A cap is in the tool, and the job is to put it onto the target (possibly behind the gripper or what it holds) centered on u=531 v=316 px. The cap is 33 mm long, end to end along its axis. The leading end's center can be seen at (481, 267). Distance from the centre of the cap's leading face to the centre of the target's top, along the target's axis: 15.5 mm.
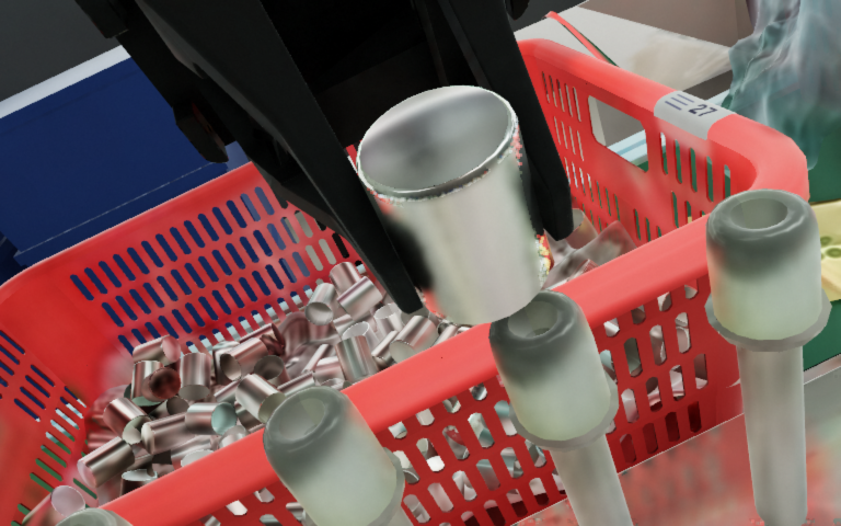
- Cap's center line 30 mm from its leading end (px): (436, 145)
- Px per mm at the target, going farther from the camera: 3.3
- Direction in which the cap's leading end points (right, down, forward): [0.30, 0.63, 0.72]
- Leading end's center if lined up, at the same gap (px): (509, 256)
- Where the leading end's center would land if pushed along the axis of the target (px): (505, 326)

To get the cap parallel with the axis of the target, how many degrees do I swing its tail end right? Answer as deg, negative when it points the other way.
-1

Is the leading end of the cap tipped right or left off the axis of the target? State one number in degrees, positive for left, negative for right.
1

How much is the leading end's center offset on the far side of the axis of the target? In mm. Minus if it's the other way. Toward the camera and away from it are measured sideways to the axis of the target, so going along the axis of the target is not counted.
0

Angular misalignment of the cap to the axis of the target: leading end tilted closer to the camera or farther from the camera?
Farther

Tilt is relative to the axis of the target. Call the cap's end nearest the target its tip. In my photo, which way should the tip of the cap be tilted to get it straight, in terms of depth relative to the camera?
Toward the camera
